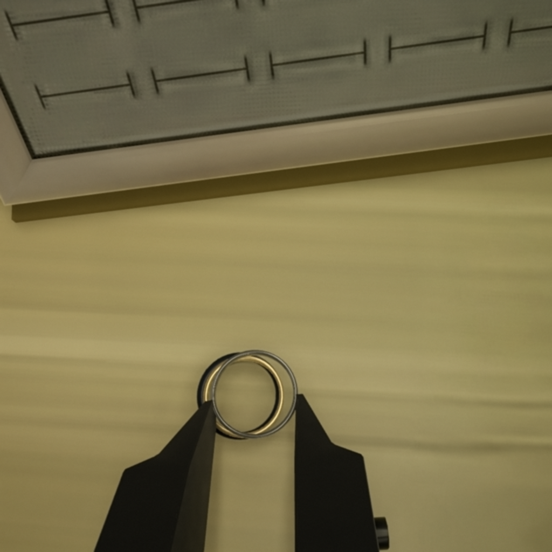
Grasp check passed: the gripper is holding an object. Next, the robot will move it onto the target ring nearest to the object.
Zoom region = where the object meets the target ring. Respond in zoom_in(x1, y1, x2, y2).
zoom_in(180, 340, 360, 520)
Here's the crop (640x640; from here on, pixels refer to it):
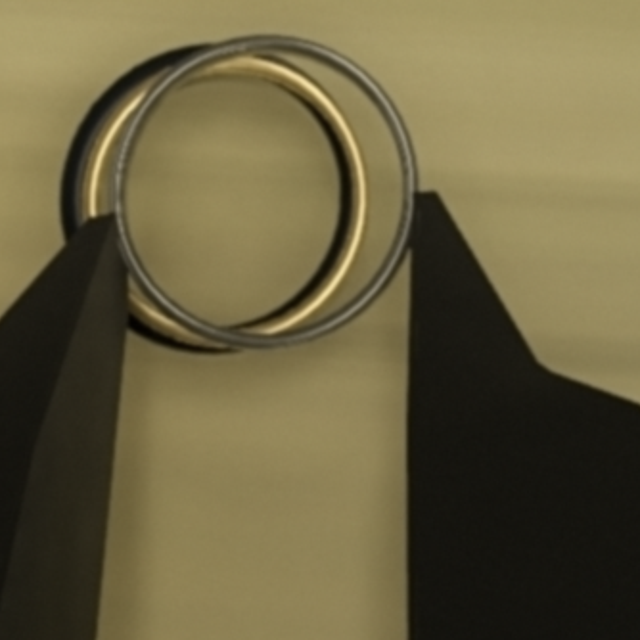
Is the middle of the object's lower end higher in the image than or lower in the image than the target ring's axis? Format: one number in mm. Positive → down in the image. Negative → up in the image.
1.0
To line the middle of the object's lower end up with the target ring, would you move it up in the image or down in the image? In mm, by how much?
up, 1.0 mm
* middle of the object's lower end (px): (266, 192)
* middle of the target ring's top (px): (224, 197)
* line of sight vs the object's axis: 9°
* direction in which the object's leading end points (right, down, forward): [0.07, 0.31, 0.95]
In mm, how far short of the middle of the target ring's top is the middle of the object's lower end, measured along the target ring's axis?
Unclear when looking along the axis: roughly 4 to 21 mm. A side view would help.
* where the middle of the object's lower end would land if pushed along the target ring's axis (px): (282, 210)
